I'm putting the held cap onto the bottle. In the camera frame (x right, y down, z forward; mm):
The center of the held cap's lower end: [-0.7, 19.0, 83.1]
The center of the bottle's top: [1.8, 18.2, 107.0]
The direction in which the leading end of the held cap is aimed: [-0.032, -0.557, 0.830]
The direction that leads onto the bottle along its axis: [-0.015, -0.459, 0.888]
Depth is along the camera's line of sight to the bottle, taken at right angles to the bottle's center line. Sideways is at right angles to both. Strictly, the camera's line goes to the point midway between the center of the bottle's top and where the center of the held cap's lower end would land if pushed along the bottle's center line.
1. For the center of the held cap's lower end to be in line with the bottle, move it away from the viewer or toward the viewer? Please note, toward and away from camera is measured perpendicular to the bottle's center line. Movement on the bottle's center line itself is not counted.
Away
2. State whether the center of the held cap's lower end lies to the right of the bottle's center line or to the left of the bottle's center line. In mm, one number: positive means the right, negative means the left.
-3
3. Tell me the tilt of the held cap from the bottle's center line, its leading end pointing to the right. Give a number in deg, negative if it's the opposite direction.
-1
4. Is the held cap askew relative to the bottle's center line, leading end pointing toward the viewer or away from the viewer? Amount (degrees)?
Toward, 7 deg
